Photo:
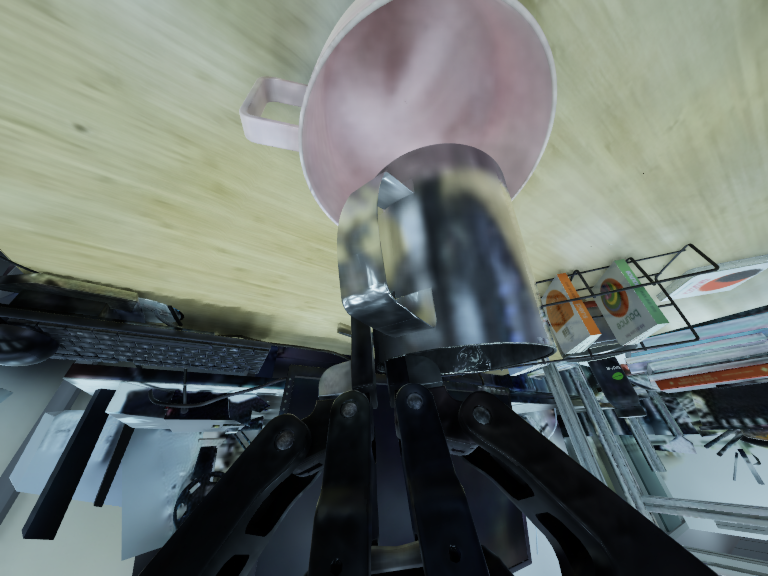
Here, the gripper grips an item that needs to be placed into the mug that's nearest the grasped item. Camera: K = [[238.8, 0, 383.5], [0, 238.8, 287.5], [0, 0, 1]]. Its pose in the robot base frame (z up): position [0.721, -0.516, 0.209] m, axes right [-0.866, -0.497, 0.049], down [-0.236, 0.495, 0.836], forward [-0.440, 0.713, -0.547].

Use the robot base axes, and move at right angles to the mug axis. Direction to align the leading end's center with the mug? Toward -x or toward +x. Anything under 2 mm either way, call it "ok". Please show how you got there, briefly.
Move to the right ≈ 0.4 mm, along [-0.65, -0.76, 0.00]
Move away from the viewer ≈ -16.2 mm, along [-0.76, 0.65, 0.00]
x: 0.4 × -0.65 + -16.2 × -0.76 = 12.1 mm
Answer: +x
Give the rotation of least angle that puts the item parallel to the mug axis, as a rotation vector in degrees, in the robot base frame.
[6, 3, 0]
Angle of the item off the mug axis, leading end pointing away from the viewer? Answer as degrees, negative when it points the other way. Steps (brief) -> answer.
If it were straight, the item would be seen about 40° from end-on
It's seen about 47° from end-on
Its tail end leans 47 - 40 = 7° away from the viewer, so its leading end points toward the viewer
Answer: -7
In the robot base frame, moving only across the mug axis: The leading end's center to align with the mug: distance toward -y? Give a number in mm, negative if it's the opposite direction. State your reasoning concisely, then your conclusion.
Move to the right ≈ 0.4 mm, along [-0.65, -0.76, 0.00]
Move away from the viewer ≈ -16.2 mm, along [-0.76, 0.65, 0.00]
y: 0.4 × -0.76 + -16.2 × 0.65 = -10.8 mm
Answer: 10.8
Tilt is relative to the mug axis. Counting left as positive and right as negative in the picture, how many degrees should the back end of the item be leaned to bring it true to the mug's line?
-2°
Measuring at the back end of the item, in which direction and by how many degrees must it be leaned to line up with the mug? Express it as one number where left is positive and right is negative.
-2°
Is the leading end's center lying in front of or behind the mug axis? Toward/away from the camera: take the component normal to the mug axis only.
behind
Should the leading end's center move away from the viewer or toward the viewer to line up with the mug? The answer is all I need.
toward
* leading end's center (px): (430, 207)
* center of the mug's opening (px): (421, 169)
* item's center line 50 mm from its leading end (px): (444, 287)
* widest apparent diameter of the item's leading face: 144 px
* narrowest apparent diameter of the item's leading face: 101 px
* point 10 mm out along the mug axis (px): (424, 181)
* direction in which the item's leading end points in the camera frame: [-0.05, -0.89, 0.45]
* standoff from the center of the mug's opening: 11.7 mm
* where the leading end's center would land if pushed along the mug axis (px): (427, 194)
